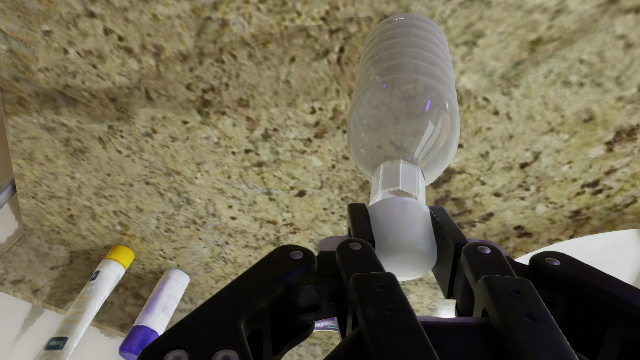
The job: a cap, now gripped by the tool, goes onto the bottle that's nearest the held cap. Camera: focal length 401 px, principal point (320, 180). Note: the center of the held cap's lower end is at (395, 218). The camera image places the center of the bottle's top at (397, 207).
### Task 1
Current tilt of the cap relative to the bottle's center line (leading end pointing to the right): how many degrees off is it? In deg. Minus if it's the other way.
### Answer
-9
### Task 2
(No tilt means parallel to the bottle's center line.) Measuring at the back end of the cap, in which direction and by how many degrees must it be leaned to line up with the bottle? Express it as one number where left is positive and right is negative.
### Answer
+9°
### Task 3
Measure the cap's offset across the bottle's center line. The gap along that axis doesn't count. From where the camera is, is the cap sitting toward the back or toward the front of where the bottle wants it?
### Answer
back
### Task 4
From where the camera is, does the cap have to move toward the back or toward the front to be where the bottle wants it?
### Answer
front
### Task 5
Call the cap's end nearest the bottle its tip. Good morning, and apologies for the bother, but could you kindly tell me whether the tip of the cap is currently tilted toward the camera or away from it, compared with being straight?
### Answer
Toward
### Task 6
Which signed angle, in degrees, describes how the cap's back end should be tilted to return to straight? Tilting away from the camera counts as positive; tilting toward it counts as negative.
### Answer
-6°
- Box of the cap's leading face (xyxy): [361, 196, 430, 238]
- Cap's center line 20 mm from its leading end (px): (401, 260)
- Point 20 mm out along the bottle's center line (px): (394, 243)
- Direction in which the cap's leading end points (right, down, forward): [0.01, -0.73, 0.69]
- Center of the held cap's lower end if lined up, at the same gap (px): (396, 215)
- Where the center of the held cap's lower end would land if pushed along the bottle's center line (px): (396, 210)
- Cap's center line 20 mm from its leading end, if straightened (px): (393, 256)
